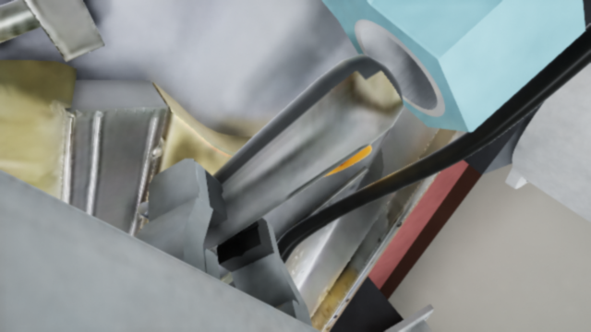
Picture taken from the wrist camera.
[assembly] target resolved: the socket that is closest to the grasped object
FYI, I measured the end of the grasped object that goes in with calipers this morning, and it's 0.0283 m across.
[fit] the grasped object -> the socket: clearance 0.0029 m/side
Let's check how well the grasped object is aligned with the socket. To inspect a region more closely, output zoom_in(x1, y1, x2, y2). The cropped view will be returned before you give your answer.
zoom_in(150, 0, 470, 320)
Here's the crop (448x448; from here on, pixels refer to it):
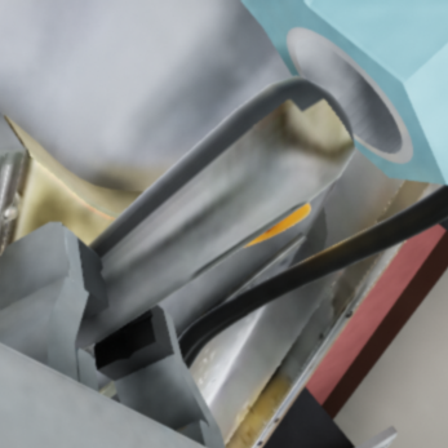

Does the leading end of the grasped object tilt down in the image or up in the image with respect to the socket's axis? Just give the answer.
Down
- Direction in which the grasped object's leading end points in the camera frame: [0.78, -0.61, -0.13]

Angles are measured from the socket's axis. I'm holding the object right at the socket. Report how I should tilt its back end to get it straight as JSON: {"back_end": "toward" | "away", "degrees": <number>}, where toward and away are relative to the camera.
{"back_end": "toward", "degrees": 4.5}
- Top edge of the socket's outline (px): [296, 43]
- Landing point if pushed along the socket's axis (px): [341, 100]
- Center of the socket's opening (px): [346, 98]
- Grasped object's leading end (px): [337, 104]

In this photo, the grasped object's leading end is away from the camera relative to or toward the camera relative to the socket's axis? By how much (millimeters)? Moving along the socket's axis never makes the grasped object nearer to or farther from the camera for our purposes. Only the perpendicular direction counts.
Away, 3.7 mm
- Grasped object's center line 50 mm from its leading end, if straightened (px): [182, 246]
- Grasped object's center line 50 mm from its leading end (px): [174, 233]
